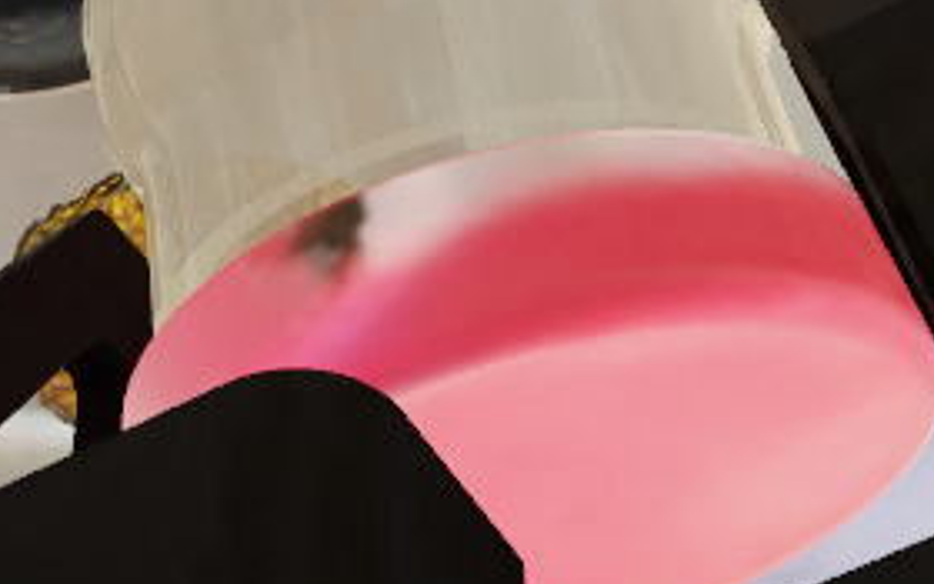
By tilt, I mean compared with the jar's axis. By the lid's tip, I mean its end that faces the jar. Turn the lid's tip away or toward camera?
toward
